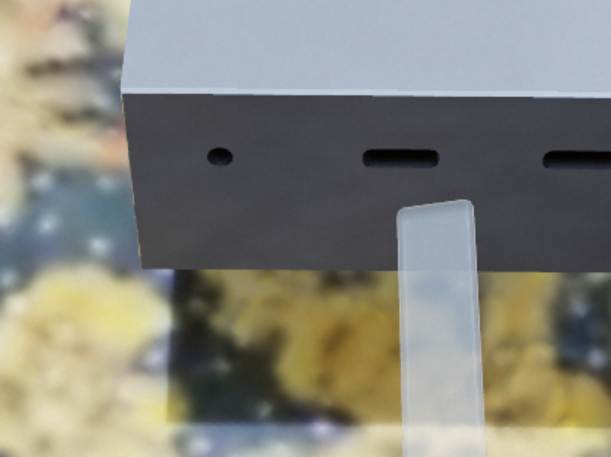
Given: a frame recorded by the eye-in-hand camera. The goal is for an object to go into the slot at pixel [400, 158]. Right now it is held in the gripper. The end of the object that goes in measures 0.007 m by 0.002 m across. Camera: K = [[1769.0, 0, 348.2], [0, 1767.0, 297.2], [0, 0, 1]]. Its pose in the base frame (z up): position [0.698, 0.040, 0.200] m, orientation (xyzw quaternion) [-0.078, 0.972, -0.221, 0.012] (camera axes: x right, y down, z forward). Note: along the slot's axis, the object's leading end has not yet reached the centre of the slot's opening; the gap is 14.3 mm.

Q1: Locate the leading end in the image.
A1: [435, 206]
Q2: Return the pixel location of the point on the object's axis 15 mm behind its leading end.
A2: [440, 348]
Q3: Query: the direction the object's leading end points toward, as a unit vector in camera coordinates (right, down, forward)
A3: [-0.01, -0.85, 0.53]
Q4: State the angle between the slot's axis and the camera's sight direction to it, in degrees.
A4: 45
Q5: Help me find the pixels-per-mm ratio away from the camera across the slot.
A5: 7.1
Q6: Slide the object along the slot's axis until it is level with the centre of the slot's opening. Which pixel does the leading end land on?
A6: [430, 98]
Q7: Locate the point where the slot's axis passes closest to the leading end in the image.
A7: [403, 266]
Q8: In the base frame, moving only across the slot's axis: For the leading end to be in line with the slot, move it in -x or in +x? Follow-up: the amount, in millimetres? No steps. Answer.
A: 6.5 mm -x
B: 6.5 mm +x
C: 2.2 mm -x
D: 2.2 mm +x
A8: D
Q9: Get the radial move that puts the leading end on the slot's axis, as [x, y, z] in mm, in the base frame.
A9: [2.2, 2.5, -8.0]
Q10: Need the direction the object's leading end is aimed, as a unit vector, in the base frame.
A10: [0.16, -0.98, -0.11]
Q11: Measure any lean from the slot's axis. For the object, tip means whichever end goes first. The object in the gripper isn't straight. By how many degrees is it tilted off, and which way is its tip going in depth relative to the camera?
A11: 8°, tip toward the camera
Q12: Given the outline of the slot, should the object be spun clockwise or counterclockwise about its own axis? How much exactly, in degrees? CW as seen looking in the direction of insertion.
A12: 14 degrees clockwise
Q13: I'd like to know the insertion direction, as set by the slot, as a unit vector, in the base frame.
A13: [0.15, -0.96, -0.26]
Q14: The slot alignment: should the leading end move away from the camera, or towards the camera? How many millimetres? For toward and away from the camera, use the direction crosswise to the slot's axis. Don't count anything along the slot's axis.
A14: 8.1 mm away
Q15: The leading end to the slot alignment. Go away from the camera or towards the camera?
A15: Away
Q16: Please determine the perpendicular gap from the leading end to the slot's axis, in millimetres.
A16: 8.6
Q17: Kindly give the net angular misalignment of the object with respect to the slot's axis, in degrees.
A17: 8
